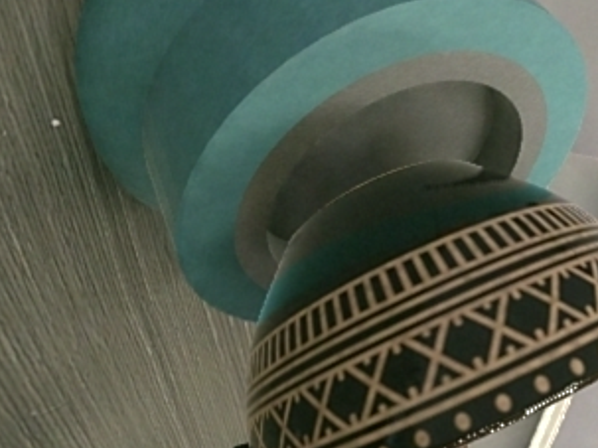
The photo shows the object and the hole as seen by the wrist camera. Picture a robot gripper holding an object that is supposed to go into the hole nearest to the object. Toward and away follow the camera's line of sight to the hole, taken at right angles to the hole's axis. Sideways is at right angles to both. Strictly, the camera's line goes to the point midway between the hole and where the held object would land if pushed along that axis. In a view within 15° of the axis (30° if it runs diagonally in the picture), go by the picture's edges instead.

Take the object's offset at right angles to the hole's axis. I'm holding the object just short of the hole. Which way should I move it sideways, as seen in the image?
Right.
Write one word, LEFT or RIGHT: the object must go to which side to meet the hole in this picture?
RIGHT
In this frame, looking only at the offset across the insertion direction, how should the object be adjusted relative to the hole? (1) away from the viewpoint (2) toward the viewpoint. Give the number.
1
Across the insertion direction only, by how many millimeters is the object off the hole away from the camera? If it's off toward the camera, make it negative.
-11.2 mm
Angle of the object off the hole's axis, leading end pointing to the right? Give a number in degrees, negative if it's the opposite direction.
5.3
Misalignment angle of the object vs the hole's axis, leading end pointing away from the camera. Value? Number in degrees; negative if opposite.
-13.8
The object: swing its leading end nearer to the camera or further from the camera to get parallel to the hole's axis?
further
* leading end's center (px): [379, 212]
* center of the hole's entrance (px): [402, 194]
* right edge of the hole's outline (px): [521, 122]
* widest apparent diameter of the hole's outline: 284 px
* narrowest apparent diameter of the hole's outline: 158 px
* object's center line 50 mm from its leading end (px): [459, 383]
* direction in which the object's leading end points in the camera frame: [-0.38, -0.90, 0.23]
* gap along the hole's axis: 8.2 mm
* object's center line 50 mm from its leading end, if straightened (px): [470, 370]
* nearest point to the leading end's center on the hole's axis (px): [415, 215]
